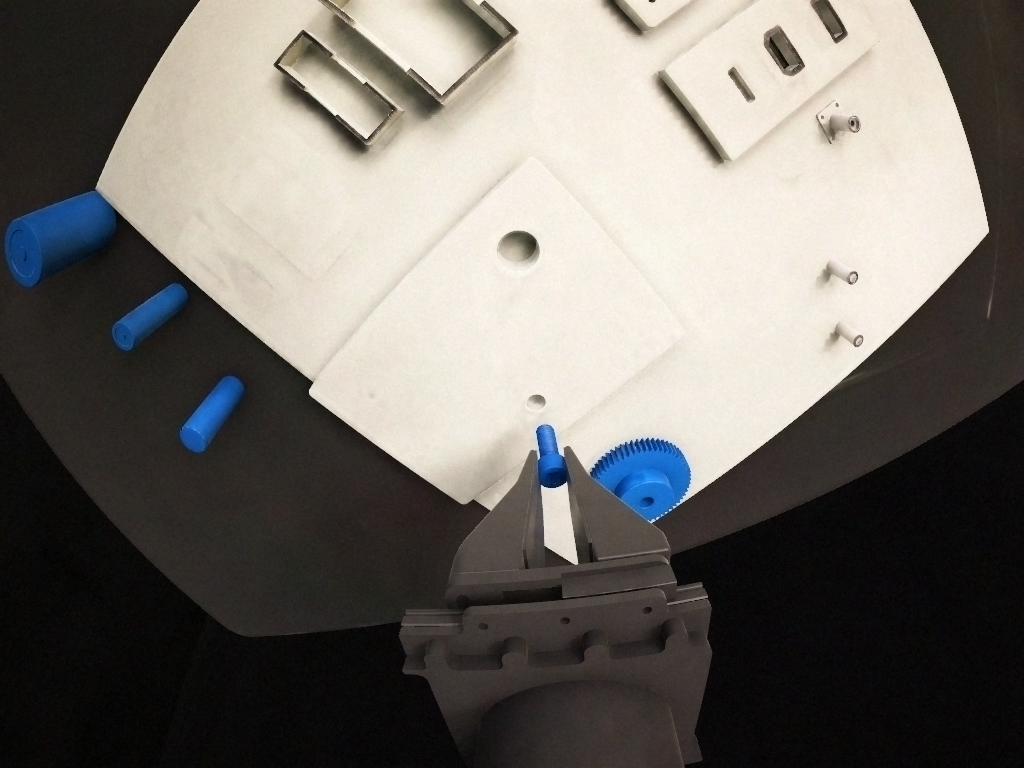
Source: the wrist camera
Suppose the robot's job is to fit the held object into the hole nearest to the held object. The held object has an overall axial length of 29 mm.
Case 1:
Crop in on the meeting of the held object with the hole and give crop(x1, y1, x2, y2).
crop(490, 370, 610, 490)
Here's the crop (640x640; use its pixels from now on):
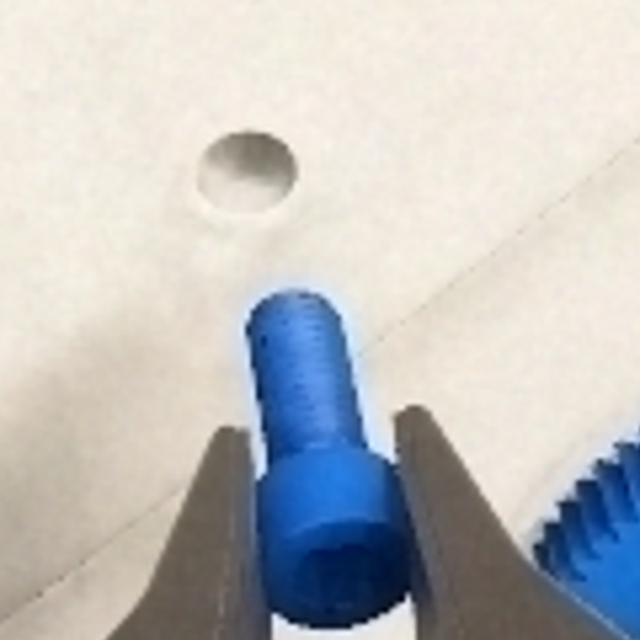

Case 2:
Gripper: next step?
Tilt the held object's rear end 5.2° nearer to the camera, pivoting on its leading end. Move the held object 0.002 m to the left and 0.003 m nearer to the camera. Then slide it straight in.
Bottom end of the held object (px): (293, 324)
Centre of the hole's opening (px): (246, 174)
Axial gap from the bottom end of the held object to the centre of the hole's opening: 0.019 m
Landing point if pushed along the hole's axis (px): (272, 200)
